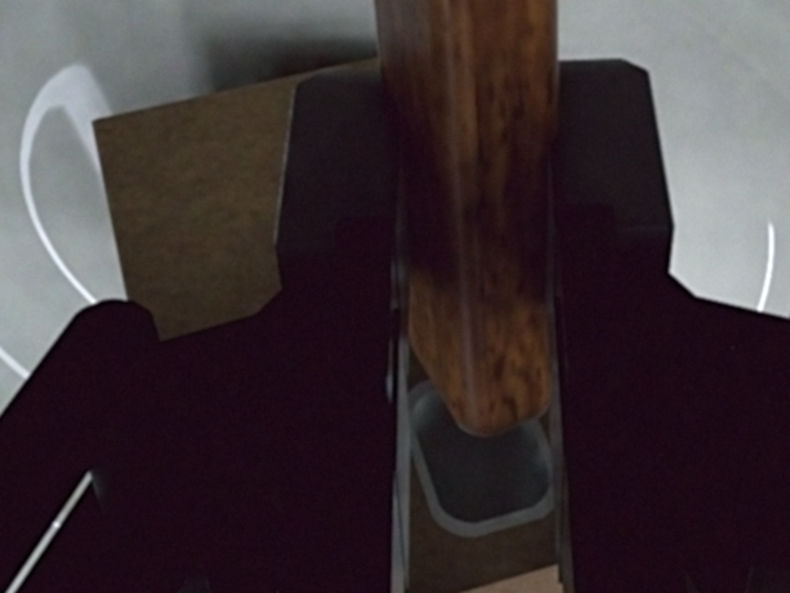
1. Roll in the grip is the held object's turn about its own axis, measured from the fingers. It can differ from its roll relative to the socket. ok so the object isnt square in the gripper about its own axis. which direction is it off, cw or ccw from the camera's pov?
ccw

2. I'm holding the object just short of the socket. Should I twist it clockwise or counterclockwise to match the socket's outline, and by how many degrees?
Clockwise, 9.7 degrees.

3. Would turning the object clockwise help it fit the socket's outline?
Yes.

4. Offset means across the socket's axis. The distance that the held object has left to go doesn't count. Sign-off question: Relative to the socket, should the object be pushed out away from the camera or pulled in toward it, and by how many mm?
Out away from the camera, 2.0 mm
